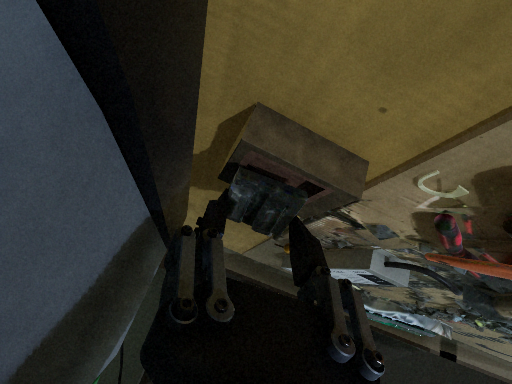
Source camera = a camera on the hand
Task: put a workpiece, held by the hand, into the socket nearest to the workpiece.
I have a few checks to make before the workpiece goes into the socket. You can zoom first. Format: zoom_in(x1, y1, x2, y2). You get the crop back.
zoom_in(200, 130, 360, 290)
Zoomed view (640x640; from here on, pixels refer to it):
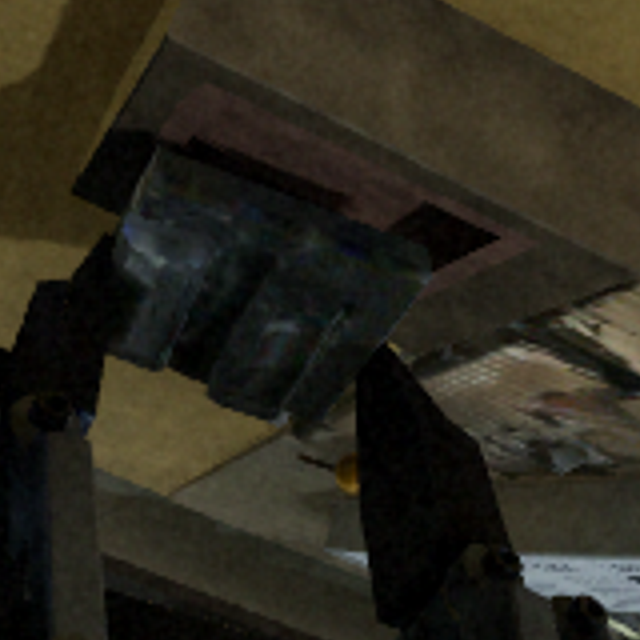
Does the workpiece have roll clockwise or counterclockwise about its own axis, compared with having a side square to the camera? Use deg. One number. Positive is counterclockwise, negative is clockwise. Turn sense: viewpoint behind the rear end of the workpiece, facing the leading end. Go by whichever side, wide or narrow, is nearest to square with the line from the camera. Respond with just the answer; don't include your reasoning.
-22
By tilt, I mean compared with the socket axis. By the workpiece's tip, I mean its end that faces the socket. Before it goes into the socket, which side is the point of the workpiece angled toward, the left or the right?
It's angled toward the left.
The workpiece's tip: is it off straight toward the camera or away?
Away, by 30°.
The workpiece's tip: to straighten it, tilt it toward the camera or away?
Toward, by 30°.
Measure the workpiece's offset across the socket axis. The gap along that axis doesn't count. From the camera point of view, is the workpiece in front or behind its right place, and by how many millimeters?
Behind, 7.6 mm
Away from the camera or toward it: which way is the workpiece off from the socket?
away
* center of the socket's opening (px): (315, 209)
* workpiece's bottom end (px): (245, 273)
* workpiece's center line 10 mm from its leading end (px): (243, 308)
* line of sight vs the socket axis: 65 degrees
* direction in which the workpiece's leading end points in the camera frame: [0.05, -0.63, 0.78]
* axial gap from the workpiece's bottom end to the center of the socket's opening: 13.9 mm
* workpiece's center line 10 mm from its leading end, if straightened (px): (227, 320)
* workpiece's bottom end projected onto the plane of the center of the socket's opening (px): (268, 210)
